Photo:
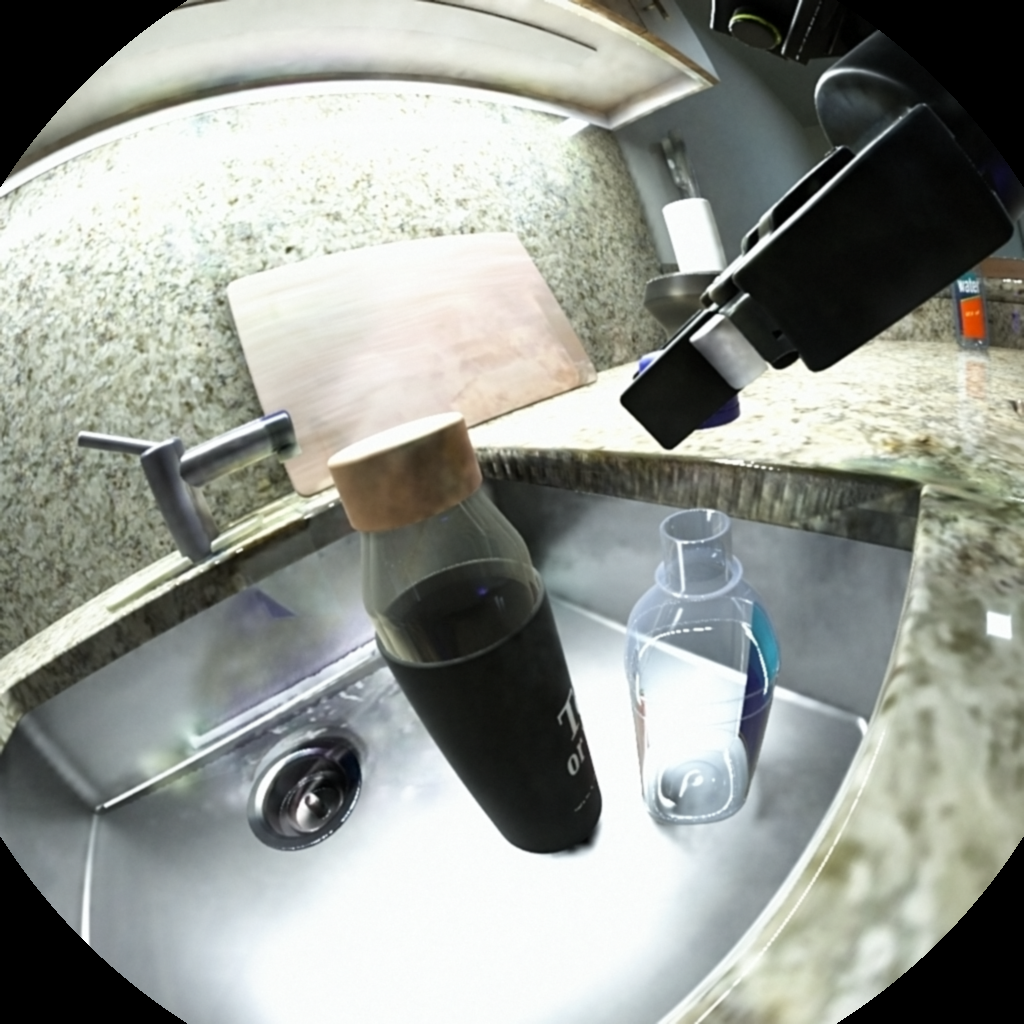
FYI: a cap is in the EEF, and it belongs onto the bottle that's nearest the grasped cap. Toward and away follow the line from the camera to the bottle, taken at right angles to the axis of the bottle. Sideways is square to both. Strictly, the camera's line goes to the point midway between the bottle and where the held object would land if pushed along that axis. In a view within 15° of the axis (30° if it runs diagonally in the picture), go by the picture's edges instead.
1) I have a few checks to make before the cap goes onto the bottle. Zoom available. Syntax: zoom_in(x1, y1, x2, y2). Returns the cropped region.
zoom_in(590, 340, 810, 560)
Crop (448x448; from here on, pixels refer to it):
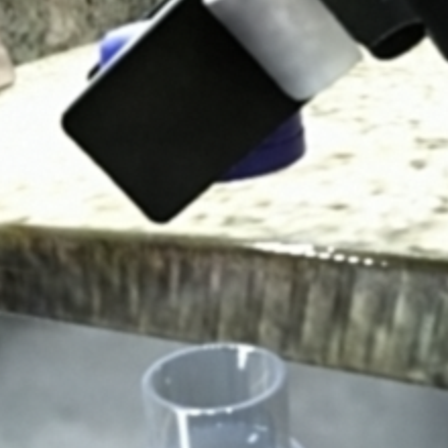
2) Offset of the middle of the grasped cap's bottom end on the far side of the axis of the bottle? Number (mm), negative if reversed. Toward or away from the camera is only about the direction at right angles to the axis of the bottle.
+6
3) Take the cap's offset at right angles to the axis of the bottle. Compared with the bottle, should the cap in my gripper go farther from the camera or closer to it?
It should go closer to the camera.
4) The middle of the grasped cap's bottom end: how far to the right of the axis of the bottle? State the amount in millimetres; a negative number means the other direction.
+4
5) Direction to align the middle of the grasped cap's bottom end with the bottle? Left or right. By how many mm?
4 mm left
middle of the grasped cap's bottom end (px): (211, 157)
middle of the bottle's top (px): (214, 376)
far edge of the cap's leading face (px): (207, 135)
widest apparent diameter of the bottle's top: 147 px
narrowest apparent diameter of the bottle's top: 70 px
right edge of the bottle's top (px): (288, 369)
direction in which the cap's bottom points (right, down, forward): [0.26, 0.89, 0.38]
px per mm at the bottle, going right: 5.8
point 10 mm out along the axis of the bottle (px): (209, 322)
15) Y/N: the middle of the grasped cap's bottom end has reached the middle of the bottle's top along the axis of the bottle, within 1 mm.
no
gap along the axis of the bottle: 35 mm
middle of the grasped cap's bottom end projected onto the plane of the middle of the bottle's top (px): (234, 357)
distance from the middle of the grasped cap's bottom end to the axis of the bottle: 7 mm
